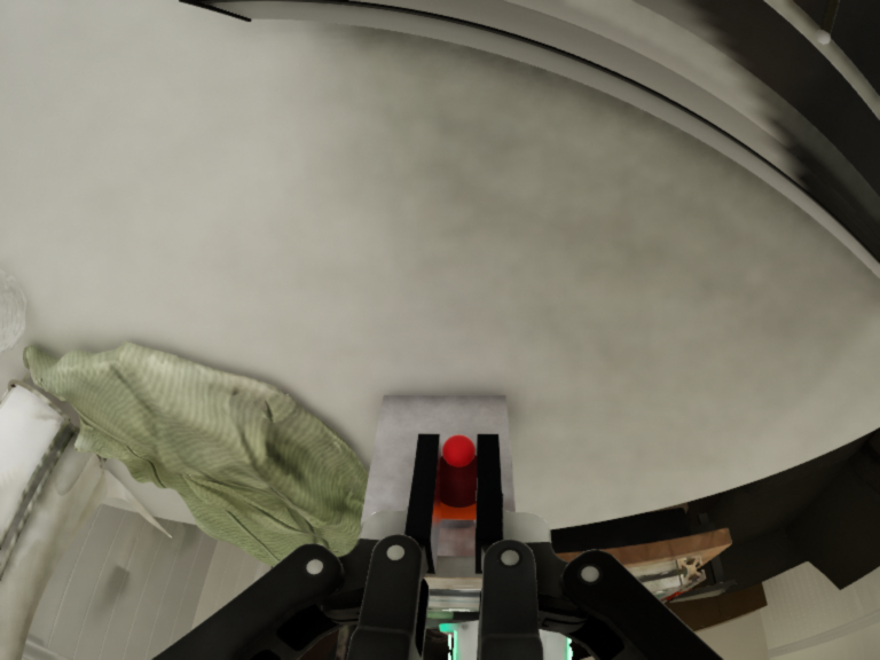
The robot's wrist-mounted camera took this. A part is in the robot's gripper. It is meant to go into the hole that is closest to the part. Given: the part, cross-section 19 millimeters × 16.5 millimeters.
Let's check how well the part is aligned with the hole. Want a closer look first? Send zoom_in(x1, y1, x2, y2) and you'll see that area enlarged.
zoom_in(350, 420, 540, 610)
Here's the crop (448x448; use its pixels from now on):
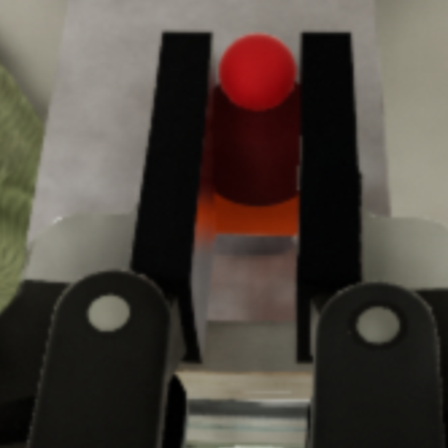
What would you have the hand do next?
Swing the part's rear end 13.5° nearer to the camera, pivoting on its leading end. Move the part 3.6 mm to the left and 8.3 mm further from the camera. Then push it straight in.
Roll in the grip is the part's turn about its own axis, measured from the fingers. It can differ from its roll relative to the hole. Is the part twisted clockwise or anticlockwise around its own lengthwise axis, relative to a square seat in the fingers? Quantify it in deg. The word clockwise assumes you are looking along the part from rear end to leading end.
0.4° clockwise
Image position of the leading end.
[259, 199]
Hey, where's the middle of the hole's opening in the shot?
[236, 209]
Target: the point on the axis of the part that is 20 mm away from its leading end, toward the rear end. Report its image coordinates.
[258, 104]
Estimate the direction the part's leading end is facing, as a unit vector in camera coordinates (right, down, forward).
[0.04, 0.90, 0.43]
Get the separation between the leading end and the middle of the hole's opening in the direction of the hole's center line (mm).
21.1
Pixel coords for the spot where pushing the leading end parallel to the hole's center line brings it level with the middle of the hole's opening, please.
[260, 253]
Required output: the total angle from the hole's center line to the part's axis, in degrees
13.5
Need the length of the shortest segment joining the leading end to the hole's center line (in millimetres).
9.1
